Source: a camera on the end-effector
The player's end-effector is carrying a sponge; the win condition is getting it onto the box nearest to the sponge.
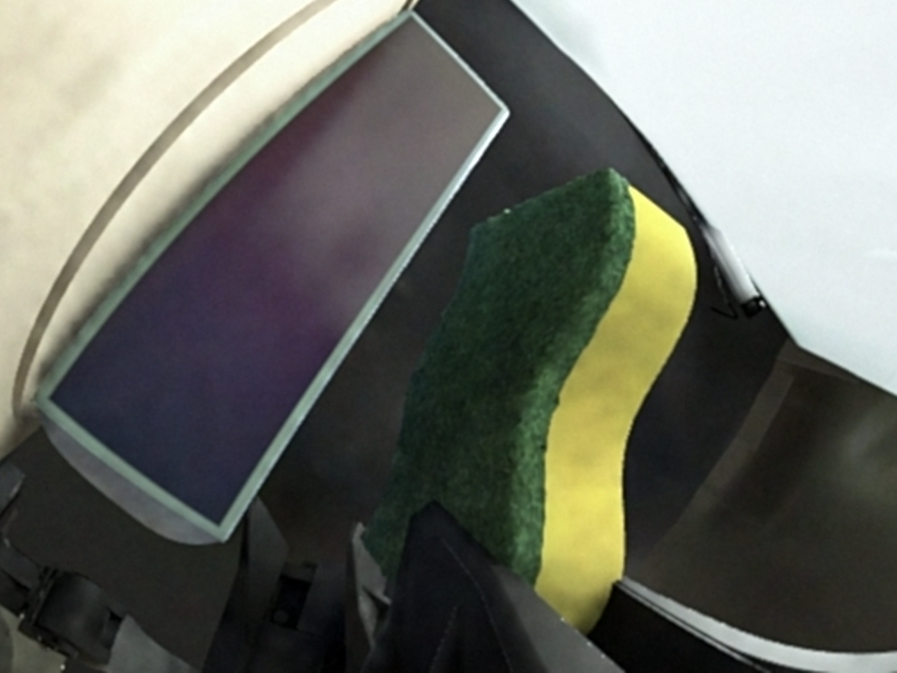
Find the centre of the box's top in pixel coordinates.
[340, 302]

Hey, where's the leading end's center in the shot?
[463, 385]

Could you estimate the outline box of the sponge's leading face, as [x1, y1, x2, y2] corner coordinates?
[360, 185, 599, 650]

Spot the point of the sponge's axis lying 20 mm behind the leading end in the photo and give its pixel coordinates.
[530, 410]

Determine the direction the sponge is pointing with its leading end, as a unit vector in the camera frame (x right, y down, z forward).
[-0.85, -0.44, -0.28]

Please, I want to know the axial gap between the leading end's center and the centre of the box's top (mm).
30

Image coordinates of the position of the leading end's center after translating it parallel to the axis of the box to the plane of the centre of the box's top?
[364, 303]

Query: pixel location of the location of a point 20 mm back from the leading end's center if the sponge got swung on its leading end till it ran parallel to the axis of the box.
[517, 427]

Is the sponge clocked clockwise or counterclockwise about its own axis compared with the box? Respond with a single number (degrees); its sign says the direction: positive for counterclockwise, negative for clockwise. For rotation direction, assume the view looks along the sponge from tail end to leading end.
7

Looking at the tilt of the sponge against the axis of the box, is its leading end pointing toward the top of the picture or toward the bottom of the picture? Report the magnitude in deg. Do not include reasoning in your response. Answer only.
15 degrees down

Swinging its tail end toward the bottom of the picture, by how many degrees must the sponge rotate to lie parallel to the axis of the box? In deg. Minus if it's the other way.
15

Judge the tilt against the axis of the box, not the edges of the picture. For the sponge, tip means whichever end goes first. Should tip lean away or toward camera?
toward

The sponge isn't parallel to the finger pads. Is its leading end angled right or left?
Left

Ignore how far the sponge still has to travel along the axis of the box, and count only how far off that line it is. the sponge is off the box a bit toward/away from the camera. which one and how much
toward, 19 mm

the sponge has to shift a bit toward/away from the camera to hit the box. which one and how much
away, 19 mm
